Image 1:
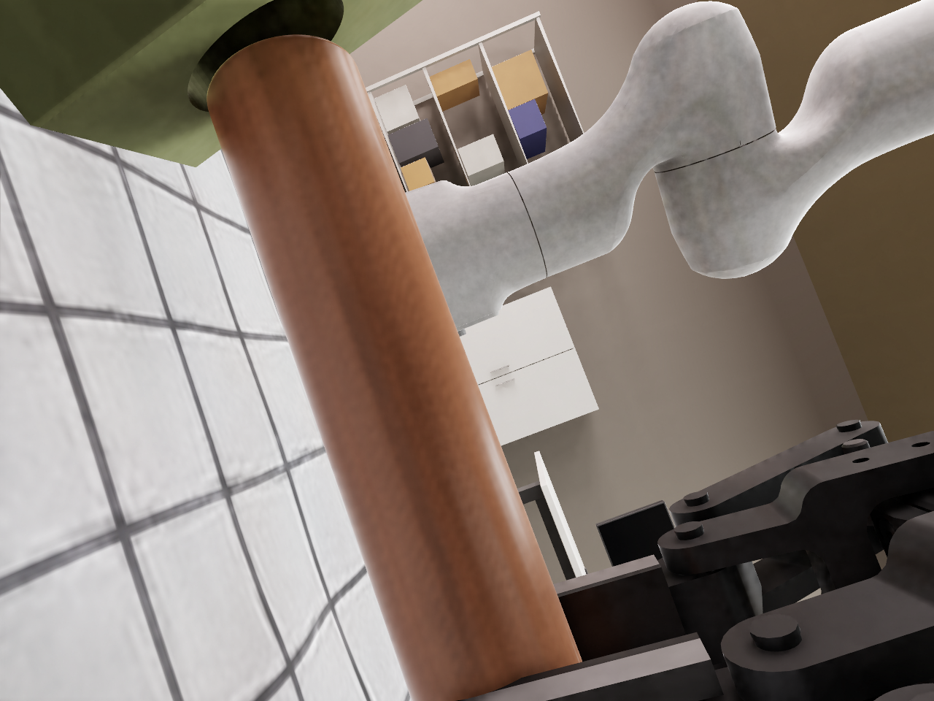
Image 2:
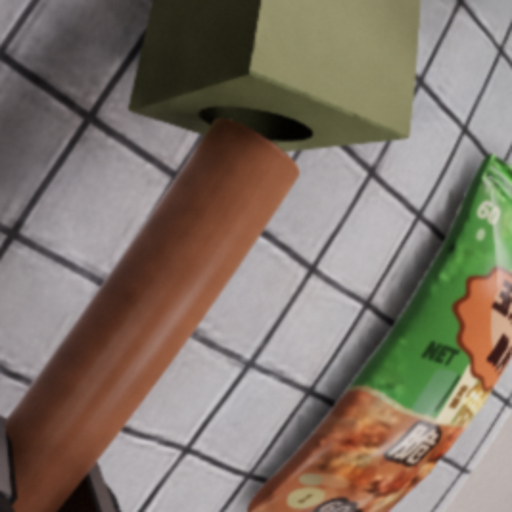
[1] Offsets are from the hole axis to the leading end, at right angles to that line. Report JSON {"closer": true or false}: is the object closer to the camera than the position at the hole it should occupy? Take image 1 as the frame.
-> {"closer": false}

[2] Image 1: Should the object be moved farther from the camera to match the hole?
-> No

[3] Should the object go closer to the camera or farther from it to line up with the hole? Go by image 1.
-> Closer

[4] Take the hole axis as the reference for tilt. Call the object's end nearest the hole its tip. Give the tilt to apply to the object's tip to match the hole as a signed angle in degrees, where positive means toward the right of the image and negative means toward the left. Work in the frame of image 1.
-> -14°

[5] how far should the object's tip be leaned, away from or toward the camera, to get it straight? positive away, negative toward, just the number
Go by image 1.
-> -18°

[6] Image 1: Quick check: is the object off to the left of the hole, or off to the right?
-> It's off to the left.
